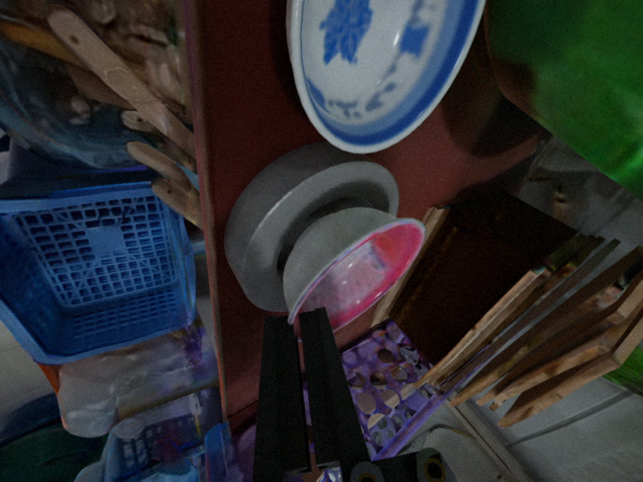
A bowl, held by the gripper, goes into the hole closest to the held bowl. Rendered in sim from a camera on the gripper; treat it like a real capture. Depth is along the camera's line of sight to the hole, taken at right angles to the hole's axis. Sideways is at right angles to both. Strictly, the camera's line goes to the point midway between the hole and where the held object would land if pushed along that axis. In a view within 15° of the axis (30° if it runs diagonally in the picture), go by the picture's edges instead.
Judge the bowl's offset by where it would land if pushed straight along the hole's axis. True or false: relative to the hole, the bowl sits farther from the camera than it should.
False
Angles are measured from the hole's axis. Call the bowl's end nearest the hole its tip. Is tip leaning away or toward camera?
toward
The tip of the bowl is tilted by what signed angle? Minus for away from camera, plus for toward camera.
+5°
